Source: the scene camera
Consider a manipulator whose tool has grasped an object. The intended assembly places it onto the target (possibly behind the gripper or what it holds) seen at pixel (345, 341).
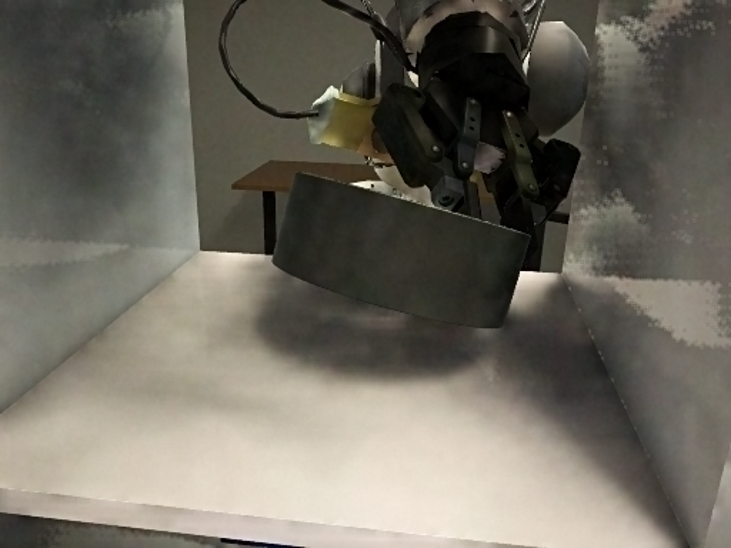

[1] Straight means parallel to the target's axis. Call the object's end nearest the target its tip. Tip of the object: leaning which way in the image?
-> Left
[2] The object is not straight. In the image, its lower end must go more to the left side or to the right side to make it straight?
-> right
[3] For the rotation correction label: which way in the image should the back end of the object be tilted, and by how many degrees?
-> Left, 14°
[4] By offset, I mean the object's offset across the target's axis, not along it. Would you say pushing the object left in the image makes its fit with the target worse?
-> No
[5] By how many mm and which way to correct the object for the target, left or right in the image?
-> 22 mm left
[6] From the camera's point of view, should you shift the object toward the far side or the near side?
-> The far side
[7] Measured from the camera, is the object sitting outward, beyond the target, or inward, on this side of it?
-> Inward
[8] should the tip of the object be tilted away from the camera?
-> yes
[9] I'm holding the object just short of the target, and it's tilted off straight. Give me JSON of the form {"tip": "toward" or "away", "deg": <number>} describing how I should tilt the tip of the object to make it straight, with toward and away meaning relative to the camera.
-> {"tip": "away", "deg": 14}
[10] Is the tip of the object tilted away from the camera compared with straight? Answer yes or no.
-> no
